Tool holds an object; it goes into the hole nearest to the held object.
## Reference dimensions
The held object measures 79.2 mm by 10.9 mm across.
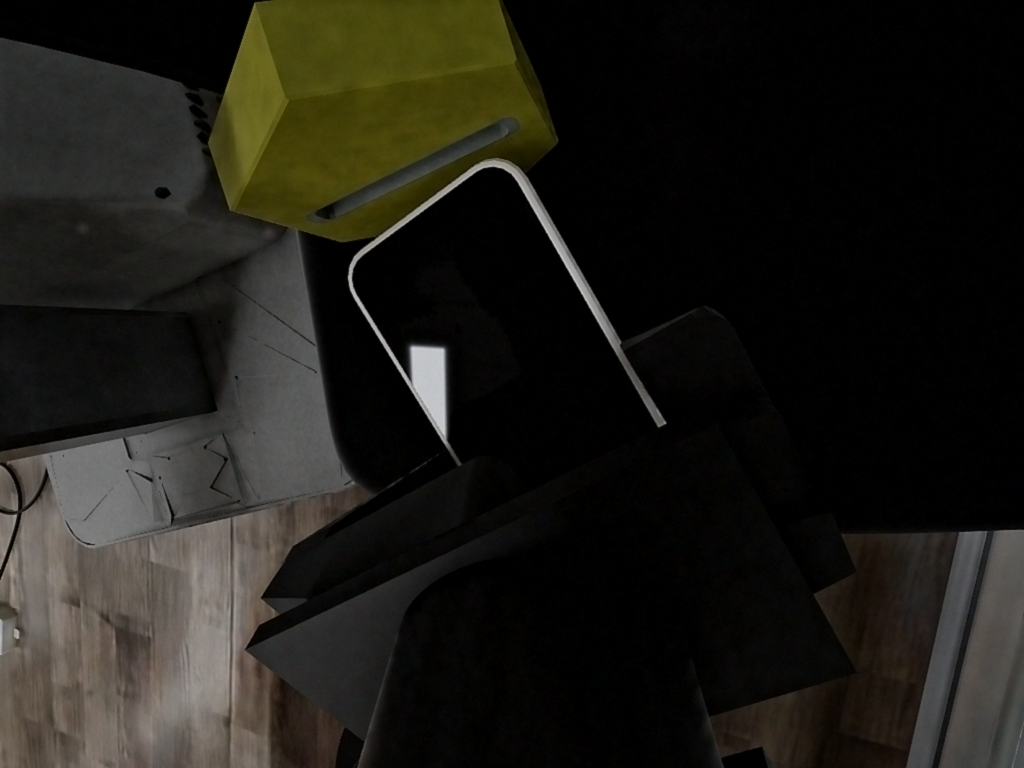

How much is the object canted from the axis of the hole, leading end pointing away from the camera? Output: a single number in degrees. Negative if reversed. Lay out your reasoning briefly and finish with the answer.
If it were straight, the object would be seen about 69° from end-on
It's seen about 73° from end-on
Its rear end leans 73 - 69 = 4° away from the camera, so its leading end points toward the camera
Final answer: -4
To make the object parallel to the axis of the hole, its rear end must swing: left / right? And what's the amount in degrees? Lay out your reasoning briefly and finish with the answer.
Leading end at (418, 209)
50 mm back along its center line: (488, 327)
If it were straight, that would be at (459, 339)
The difference has a component of 31.5 px right
At about 2.69 px/mm, that's 31.5 / 2.69 = 11.7 mm
Its rear end leans asin(11.7 / 50) = 14° that way, so its leading end points left
Final answer: Left, 14°
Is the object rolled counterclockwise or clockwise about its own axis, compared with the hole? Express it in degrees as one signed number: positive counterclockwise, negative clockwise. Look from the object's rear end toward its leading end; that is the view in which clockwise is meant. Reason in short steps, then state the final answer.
Across its leading end, its midline runs from (353, 257) to (490, 156)
Matched to the hole, that would run from (353, 257) to (489, 156)
So it's rolled about 1° clockwise
Final answer: -1
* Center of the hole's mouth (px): (407, 175)
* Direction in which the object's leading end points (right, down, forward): [-0.51, -0.86, -0.08]
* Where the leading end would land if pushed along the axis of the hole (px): (407, 175)
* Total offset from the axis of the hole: 0.3 mm
